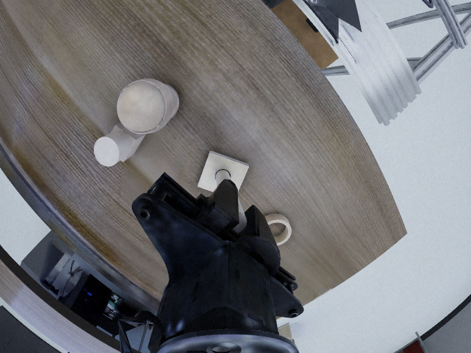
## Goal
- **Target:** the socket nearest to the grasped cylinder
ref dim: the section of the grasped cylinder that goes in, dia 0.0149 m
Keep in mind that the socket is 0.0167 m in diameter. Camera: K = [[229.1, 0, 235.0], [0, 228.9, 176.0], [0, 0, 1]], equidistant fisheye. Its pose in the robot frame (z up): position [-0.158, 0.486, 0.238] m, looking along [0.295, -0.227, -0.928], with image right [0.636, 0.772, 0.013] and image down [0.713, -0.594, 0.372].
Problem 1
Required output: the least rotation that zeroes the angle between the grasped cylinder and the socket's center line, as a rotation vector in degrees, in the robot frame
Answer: [10, 2, 0]
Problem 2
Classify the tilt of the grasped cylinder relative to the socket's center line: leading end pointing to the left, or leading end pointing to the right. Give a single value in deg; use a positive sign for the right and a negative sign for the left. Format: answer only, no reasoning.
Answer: -6
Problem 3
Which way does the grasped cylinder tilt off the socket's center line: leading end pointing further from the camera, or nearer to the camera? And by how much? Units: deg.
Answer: Hard to tell from this view: probably between 16° nearer and 13° further. I'd look again from closer, or from another side.
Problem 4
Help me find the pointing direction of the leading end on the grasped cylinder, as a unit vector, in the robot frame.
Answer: [0.03, -0.18, -0.98]
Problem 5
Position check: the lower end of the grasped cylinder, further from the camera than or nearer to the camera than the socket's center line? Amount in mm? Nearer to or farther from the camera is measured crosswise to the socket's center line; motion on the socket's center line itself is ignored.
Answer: nearer, 2 mm
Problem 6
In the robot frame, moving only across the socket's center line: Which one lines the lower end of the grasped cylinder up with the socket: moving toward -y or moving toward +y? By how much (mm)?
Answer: -y, 1 mm
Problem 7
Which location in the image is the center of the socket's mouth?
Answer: (222, 176)
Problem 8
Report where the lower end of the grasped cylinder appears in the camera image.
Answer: (222, 176)
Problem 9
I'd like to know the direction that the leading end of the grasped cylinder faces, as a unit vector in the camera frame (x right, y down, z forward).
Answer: [-0.13, -0.23, 0.96]
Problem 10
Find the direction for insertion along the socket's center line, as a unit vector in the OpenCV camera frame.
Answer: [-0.01, -0.37, 0.93]
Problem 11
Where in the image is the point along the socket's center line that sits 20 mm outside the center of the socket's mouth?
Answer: (222, 184)
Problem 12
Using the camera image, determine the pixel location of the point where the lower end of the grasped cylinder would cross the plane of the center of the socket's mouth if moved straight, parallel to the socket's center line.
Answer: (222, 175)
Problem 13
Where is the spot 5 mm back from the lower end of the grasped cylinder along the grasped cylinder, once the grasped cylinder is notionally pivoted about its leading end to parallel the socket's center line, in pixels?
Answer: (222, 178)
